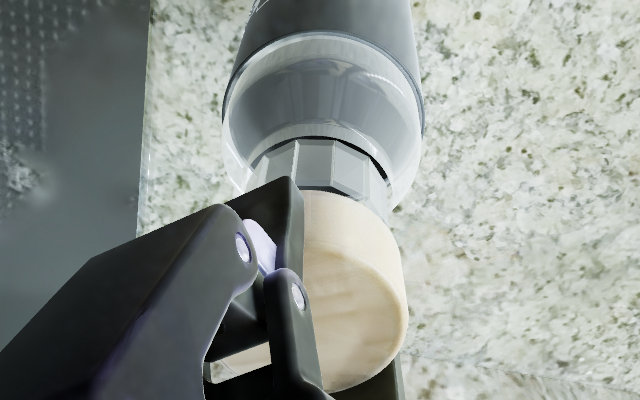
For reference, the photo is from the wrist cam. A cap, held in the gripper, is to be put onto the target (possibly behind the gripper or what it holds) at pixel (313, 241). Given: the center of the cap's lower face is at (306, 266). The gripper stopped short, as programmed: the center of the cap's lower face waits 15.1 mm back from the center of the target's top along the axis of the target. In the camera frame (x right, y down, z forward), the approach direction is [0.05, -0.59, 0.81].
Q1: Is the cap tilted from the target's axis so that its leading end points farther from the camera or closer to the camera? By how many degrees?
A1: farther, 2 degrees
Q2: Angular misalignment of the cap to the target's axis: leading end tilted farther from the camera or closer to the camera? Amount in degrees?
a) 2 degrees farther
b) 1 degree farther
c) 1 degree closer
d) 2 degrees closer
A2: a
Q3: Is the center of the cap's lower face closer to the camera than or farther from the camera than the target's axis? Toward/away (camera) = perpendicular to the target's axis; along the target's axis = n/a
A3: closer
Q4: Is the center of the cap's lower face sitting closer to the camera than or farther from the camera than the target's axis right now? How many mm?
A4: closer, 3.4 mm
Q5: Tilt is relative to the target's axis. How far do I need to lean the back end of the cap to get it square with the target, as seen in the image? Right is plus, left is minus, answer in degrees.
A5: -3°
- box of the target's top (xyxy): [238, 179, 388, 296]
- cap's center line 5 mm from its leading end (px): (306, 279)
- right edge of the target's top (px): (389, 247)
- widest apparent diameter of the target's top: 151 px
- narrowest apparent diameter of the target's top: 117 px
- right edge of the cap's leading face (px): (399, 272)
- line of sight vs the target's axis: 39 degrees
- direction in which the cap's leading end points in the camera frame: [0.00, -0.56, 0.83]
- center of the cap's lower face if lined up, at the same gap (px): (310, 277)
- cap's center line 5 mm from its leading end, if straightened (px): (305, 279)
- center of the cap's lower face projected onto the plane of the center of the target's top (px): (309, 231)
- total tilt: 4 degrees
